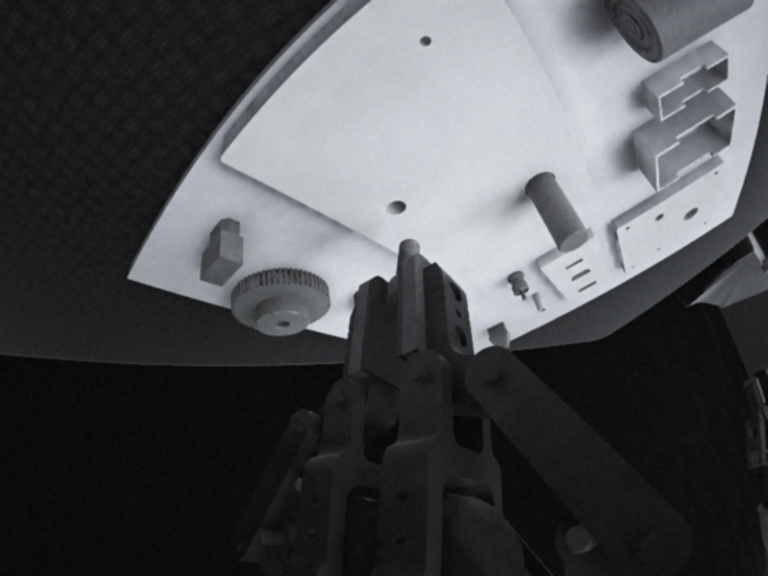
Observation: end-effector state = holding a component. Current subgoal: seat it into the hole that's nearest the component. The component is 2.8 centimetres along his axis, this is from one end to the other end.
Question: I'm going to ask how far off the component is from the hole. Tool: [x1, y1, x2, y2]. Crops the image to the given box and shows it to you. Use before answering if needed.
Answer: [360, 170, 470, 280]
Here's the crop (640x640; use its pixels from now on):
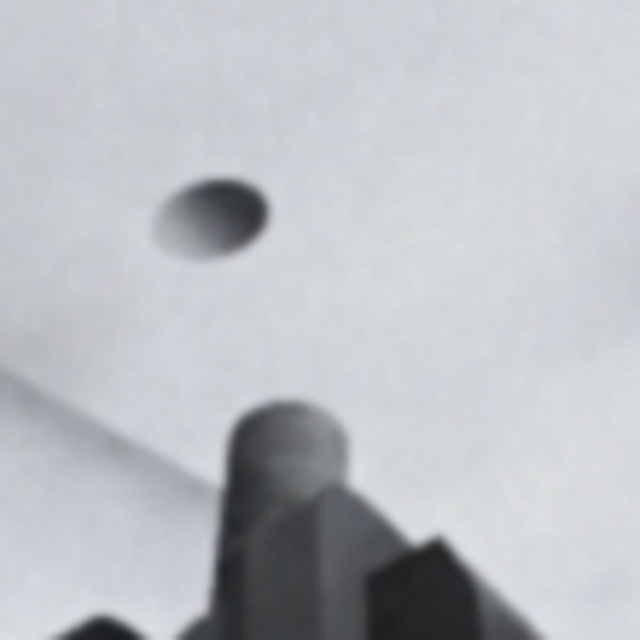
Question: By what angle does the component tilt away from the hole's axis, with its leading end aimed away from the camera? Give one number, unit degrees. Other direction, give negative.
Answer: 15
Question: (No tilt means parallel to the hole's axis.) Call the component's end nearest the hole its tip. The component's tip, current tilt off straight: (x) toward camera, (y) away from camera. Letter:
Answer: y
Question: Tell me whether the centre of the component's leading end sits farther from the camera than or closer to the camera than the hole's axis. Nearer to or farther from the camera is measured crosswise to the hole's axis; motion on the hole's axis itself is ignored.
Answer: closer
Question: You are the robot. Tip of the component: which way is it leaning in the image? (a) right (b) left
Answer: a
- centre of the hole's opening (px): [209, 223]
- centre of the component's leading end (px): [289, 444]
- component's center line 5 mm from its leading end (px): [284, 496]
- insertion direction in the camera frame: [-0.20, -0.85, 0.49]
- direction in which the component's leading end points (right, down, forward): [0.11, -0.76, 0.64]
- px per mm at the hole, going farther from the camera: 8.6
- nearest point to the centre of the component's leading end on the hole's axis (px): [291, 491]
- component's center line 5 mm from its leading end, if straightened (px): [307, 504]
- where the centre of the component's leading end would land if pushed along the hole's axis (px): [204, 173]
